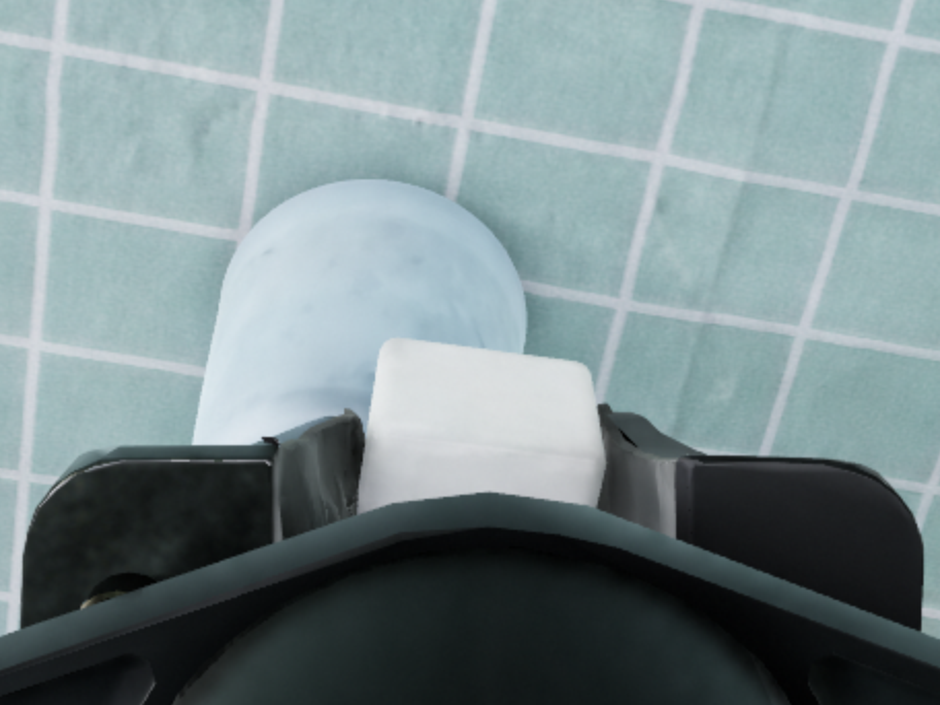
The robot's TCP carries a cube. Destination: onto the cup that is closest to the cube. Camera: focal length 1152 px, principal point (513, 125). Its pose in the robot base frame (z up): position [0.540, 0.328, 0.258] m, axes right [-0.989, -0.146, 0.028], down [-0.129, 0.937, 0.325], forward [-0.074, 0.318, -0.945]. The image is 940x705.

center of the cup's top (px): (335, 539)
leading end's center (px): (471, 435)
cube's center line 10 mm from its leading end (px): (471, 473)
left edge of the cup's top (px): (185, 527)
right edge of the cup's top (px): (483, 551)
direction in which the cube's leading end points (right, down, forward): [-0.03, -0.33, 0.94]
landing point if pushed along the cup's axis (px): (472, 386)
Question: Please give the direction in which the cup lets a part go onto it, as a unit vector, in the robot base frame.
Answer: [0.00, 0.00, -1.00]
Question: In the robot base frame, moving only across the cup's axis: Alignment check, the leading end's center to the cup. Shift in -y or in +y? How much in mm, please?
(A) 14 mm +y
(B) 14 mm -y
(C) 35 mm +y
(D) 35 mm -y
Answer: C
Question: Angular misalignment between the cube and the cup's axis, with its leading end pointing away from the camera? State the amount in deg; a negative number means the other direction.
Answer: -0.1
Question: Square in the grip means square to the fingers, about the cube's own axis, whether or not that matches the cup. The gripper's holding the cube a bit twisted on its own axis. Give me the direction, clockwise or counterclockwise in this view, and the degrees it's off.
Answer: Clockwise, 7.7°
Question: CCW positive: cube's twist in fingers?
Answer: -7.7°
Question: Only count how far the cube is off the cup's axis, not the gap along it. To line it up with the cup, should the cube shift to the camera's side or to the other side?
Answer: the other side
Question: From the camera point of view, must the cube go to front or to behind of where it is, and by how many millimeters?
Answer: To behind, 34 mm
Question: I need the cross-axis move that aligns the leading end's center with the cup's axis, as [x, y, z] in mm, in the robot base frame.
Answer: [20.4, 35.0, 0.0]
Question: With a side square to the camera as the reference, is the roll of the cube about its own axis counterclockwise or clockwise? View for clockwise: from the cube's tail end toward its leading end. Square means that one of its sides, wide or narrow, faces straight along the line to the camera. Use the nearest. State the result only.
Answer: clockwise
